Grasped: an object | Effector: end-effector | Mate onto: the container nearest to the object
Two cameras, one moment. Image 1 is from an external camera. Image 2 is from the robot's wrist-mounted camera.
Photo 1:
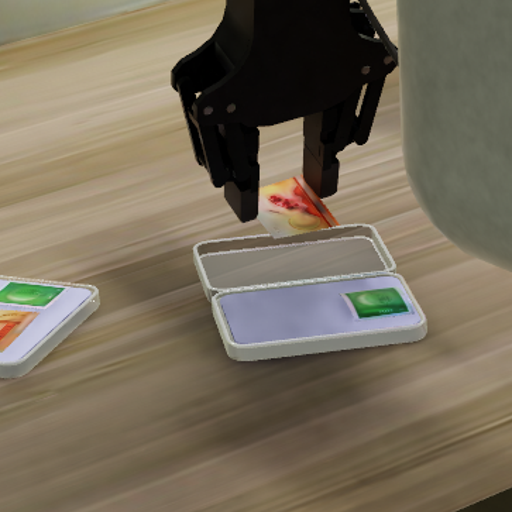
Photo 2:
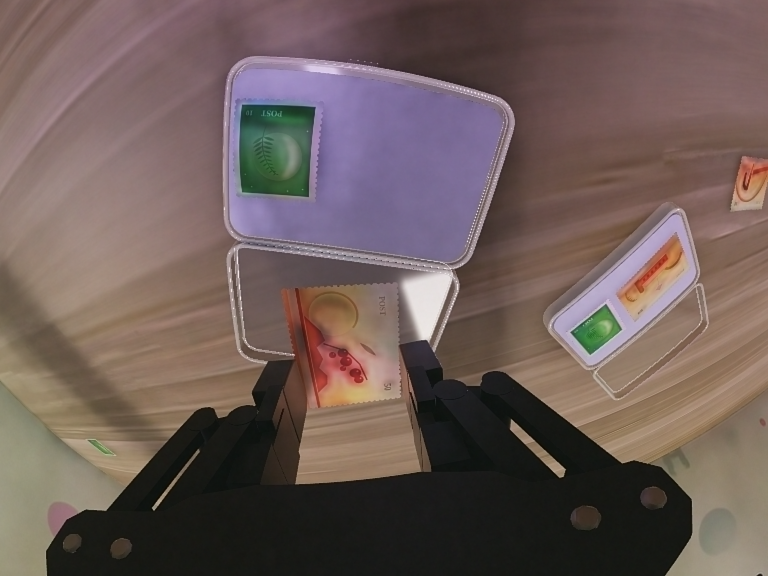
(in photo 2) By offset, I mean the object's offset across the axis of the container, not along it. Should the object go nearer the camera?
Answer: Yes
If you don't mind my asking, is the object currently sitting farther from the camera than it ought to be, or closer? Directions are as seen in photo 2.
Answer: farther
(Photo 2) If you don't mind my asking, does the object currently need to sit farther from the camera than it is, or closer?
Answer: closer
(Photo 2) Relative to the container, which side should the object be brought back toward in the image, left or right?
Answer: Left
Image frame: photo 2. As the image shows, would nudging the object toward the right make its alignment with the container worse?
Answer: Yes
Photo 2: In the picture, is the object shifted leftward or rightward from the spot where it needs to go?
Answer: It's shifted rightward.
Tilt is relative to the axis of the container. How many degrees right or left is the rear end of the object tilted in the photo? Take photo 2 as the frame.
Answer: 2° right.
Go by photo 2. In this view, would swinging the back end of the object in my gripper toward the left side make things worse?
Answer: No
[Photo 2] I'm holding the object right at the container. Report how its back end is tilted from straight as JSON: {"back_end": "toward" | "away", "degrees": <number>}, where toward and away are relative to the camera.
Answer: {"back_end": "toward", "degrees": 13}
